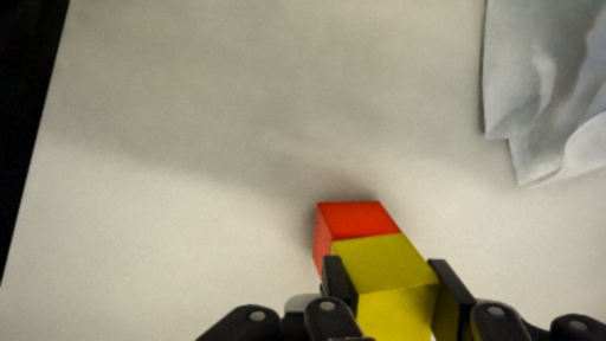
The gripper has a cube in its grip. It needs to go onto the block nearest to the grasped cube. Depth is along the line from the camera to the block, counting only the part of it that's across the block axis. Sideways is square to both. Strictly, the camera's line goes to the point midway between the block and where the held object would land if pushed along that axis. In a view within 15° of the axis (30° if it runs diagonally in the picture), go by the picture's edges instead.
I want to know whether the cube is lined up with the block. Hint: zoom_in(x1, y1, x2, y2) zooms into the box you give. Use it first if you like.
zoom_in(290, 201, 430, 341)
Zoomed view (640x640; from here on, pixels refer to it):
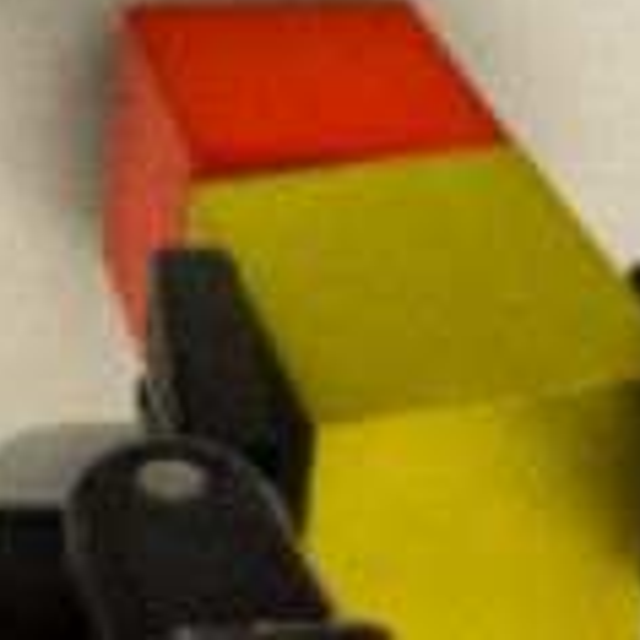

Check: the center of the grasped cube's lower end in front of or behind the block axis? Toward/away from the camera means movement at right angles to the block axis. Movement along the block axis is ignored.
In front

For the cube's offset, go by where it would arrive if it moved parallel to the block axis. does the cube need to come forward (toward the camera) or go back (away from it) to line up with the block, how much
back, 3 mm

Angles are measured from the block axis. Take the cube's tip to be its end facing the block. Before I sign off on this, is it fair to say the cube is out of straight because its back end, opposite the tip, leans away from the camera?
Yes

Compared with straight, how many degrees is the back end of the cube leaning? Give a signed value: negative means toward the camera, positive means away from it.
+4°

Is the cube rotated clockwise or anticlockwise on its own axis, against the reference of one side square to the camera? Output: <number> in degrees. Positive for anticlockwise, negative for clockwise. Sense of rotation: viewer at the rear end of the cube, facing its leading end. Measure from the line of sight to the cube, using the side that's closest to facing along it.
-28

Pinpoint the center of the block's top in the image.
(346, 301)

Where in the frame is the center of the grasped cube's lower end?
(343, 307)

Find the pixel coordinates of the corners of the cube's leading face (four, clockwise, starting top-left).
(188, 182), (521, 140), (482, 419), (171, 468)

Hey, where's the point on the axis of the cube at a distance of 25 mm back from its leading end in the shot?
(460, 513)

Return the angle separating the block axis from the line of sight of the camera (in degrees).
40°

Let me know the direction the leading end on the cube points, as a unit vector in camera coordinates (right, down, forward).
[-0.24, -0.43, 0.87]

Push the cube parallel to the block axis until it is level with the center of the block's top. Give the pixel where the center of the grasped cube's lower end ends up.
(329, 282)

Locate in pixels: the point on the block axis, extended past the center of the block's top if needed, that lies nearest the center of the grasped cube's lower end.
(360, 326)
